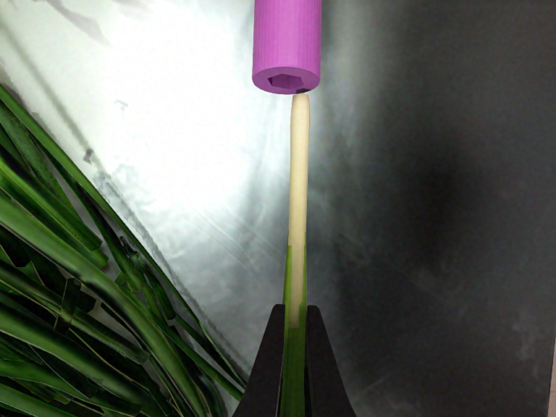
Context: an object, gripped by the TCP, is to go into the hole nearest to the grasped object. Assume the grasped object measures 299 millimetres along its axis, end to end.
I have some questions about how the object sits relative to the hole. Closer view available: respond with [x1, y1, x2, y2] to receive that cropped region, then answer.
[260, 40, 390, 170]
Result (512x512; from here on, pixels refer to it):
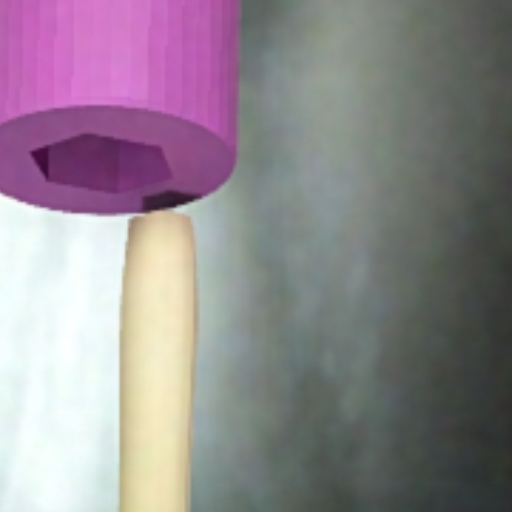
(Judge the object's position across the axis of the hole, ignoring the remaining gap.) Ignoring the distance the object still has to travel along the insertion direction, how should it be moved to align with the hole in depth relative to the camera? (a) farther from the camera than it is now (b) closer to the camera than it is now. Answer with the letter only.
b
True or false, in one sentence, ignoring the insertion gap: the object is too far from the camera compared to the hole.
True, it is too far from the camera.
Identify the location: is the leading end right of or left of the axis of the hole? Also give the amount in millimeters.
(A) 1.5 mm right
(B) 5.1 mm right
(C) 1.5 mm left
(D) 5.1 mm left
B
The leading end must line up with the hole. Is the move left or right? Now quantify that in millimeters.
left, 5.1 mm
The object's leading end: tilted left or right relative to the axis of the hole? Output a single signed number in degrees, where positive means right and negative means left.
0
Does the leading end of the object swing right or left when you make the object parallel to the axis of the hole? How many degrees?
0°
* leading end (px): (162, 209)
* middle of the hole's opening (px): (102, 164)
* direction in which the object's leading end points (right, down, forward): [0.03, -1.00, 0.09]
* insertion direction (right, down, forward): [0.03, -1.00, 0.09]
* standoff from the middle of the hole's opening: 1.8 mm
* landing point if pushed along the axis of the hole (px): (163, 189)
